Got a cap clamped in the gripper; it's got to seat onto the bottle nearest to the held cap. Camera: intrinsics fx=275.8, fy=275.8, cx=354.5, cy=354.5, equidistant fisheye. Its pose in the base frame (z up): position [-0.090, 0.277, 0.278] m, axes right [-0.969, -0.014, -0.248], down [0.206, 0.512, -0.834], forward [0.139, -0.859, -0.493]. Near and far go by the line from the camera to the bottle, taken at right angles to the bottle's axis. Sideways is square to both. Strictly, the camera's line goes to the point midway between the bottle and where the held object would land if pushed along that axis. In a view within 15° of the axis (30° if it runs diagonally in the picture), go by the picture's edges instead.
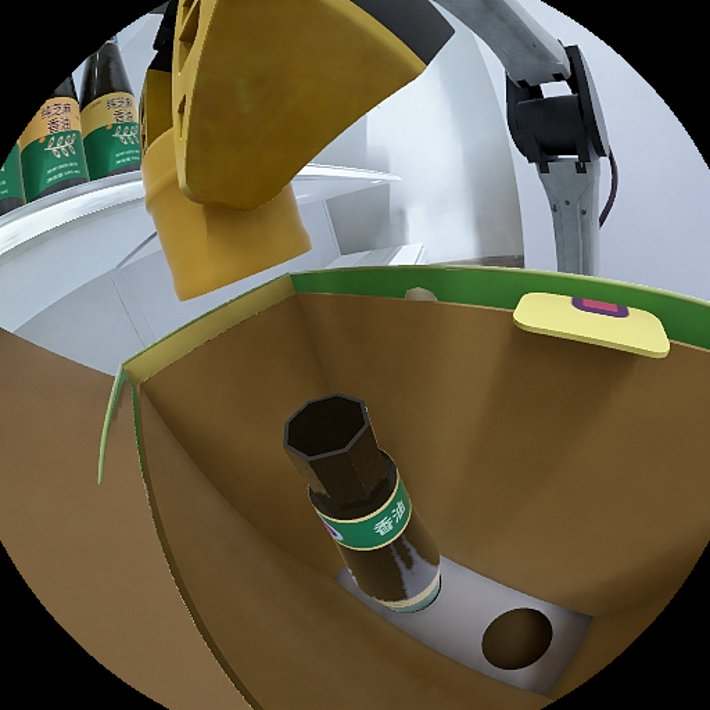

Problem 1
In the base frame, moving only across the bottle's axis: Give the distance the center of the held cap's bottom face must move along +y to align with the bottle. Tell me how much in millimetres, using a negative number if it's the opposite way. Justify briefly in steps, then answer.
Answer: Move right ≈ 3.6 mm, along [-0.91, -0.41, 0.00]
Move to the far side ≈ -3.8 mm, along [0.41, -0.91, 0.00]
y: 3.6 × -0.41 + -3.8 × -0.91 = 2.0 mm
Final answer: 2.0

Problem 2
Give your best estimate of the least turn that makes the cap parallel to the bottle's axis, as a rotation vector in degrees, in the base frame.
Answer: [-1, 1, 0]

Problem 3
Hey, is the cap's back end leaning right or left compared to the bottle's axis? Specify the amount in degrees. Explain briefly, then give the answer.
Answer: Bottom at [244, 270]
10 mm back along its center line: [231, 231]
If it were straight, that would be at [230, 231]
The difference has a component of 0.7 px right
At about 4.36 px/mm, that's 0.7 / 4.36 = 0.2 mm
Its back end leans asin(0.2 / 10) = 1° that way, so its bottom points left
Final answer: 1° right

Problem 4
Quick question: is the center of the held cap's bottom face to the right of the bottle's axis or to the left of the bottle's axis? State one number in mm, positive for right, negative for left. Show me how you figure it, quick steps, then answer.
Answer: Bottom at [244, 270], bottle at [324, 423]
Gap along the axis ≈ 48.0 mm
Pushed straight on, it lands at [310, 421]
Its miss has a component of 11.7 px left
Scale that way ≈ 3.27 px/mm
Offset = 11.7 / 3.27 = 3.6 mm
Final answer: -3.6

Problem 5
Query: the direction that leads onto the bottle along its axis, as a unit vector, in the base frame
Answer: [0.00, 0.00, -1.00]

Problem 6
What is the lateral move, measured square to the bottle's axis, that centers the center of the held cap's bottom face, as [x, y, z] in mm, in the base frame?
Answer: [-4.8, 2.0, 0.0]

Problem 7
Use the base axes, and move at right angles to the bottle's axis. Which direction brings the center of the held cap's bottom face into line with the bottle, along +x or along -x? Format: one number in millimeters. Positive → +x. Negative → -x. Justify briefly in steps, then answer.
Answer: Move right ≈ 3.6 mm, along [-0.91, -0.41, 0.00]
Move to the far side ≈ -3.8 mm, along [0.41, -0.91, 0.00]
x: 3.6 × -0.91 + -3.8 × 0.41 = -4.8 mm
Final answer: -4.8

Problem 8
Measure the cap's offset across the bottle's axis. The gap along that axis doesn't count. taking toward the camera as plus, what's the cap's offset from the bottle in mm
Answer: -3.8 mm

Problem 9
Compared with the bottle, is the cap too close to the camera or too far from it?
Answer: Too far

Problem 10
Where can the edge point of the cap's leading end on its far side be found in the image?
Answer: [244, 266]

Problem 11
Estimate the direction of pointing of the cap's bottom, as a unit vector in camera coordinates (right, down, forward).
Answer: [0.24, 0.85, 0.48]

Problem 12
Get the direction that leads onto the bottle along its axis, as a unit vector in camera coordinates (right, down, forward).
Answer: [0.25, 0.83, 0.49]

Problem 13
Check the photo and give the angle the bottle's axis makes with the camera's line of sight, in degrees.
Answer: 49

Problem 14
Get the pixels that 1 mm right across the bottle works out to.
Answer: 3.3
